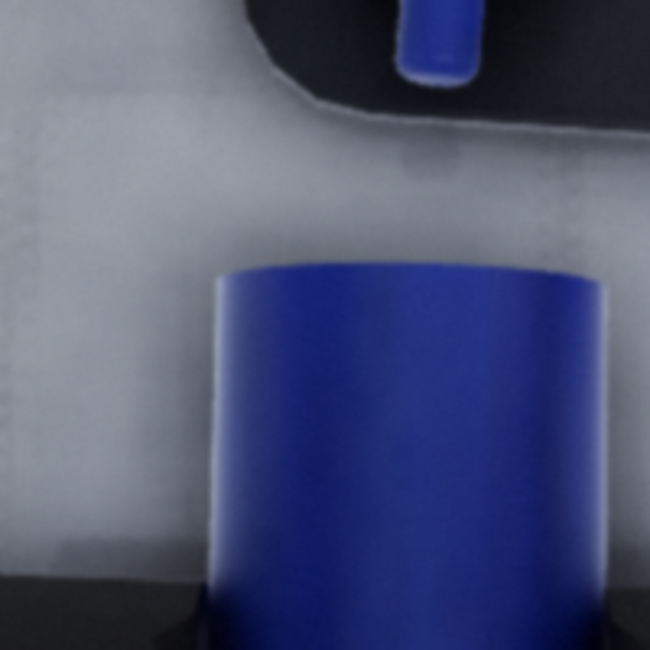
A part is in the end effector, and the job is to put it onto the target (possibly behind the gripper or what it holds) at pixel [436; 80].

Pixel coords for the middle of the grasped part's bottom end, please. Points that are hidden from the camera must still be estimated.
(411, 286)
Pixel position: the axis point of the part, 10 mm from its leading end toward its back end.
(408, 504)
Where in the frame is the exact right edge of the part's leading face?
(605, 289)
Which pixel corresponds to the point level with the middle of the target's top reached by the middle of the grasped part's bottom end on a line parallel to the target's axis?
(426, 67)
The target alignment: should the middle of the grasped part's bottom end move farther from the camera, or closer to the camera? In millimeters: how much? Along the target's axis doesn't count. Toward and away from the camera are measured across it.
3 mm farther
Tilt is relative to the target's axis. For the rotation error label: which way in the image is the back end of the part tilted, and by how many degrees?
Right, 3°
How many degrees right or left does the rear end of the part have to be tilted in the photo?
3° left.
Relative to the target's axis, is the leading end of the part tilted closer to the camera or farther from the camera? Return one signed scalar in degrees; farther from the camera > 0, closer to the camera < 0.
1
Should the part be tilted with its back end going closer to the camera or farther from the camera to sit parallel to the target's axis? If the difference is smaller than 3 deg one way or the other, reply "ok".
ok
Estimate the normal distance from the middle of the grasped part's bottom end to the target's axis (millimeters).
3
